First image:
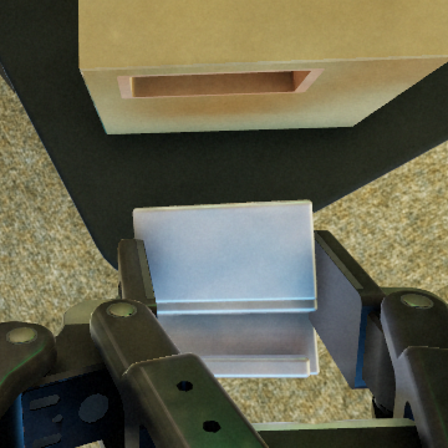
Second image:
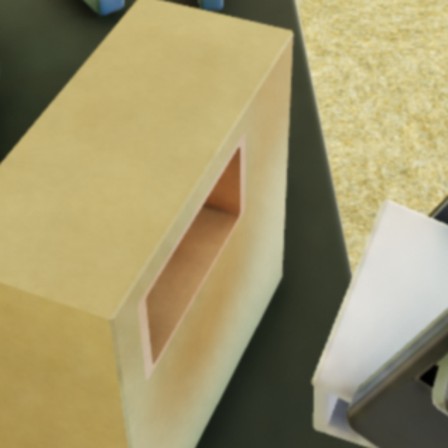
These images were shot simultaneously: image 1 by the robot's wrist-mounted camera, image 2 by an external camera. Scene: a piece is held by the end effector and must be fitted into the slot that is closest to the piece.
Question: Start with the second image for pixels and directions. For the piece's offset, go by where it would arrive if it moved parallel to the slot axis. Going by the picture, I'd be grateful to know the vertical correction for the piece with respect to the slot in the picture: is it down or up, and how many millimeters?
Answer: Up, 2 mm
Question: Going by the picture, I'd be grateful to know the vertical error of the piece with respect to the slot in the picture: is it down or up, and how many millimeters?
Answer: Down, 2 mm
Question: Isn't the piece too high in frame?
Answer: No
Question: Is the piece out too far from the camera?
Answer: Yes
